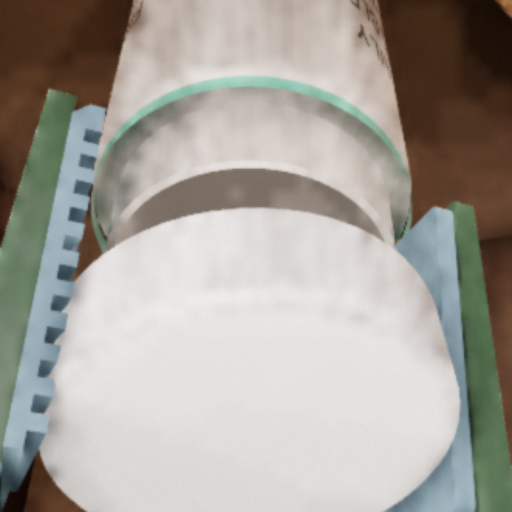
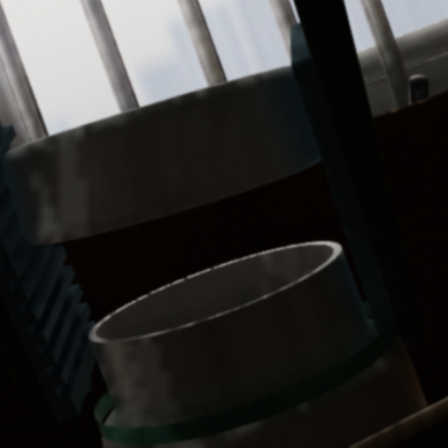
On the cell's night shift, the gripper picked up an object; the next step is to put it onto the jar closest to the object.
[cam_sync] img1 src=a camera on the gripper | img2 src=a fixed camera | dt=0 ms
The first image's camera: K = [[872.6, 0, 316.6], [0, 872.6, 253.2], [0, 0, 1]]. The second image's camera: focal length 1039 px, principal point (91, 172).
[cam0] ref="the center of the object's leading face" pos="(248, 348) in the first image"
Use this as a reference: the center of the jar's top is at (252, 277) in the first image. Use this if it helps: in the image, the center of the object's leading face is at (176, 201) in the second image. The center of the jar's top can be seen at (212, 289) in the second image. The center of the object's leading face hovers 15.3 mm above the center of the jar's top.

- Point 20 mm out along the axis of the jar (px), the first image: (250, 385)
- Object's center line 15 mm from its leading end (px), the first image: (254, 443)
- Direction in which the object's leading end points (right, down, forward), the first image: [-0.11, -0.68, 0.73]
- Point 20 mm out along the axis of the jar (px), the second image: (169, 173)
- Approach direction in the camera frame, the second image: [0.35, 0.94, 0.03]
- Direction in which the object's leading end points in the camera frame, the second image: [0.29, 0.96, 0.02]
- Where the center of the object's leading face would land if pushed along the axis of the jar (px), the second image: (208, 288)
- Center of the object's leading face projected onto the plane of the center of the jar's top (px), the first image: (249, 268)

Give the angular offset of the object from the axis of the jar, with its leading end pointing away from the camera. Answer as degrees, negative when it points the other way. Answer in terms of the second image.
-1

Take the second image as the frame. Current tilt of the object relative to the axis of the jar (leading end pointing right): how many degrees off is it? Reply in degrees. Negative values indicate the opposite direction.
-4

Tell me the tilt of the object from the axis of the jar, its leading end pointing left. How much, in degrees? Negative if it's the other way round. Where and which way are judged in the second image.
4

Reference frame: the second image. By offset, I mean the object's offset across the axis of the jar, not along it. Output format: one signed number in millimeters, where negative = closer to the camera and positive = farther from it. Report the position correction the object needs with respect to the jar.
-1.8

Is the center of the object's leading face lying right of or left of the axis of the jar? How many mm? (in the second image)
Left, 0.6 mm
